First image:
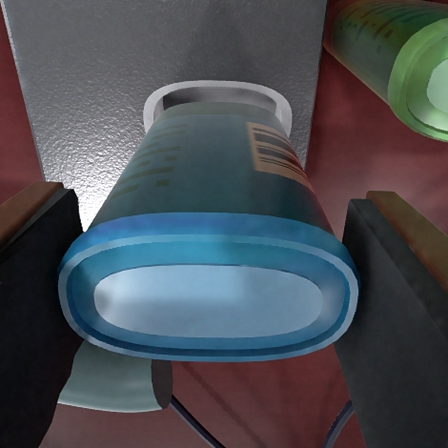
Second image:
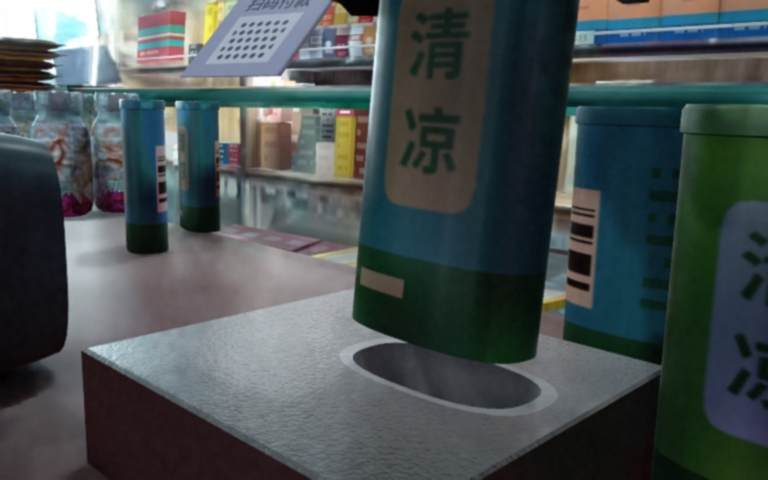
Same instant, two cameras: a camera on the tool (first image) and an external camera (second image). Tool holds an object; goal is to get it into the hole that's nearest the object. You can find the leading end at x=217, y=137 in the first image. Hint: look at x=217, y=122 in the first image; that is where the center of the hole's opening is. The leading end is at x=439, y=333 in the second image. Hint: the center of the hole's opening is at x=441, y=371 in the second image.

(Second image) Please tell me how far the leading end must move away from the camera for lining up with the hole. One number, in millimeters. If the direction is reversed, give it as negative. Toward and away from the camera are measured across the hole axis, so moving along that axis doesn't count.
2
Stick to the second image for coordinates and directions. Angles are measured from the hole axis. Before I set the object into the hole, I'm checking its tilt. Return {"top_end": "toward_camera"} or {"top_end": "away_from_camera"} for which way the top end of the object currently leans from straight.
{"top_end": "away_from_camera"}
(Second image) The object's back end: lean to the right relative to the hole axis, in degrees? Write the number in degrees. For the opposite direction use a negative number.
4
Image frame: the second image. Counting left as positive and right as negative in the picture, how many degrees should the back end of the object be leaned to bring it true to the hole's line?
4°
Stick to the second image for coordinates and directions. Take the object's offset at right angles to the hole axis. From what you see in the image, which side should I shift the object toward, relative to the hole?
The right
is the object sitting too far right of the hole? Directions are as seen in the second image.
no
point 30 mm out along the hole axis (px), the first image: x=213, y=161
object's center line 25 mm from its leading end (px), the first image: x=216, y=166
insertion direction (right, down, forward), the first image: [0.03, -0.53, 0.85]
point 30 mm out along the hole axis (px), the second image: x=447, y=219
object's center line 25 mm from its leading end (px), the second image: x=452, y=202
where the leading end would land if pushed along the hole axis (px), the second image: x=437, y=374
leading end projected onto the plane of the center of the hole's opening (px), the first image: x=218, y=128
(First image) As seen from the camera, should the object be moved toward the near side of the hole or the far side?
near
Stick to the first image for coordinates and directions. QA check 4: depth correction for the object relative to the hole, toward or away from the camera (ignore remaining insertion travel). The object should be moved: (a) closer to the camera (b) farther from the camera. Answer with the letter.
a
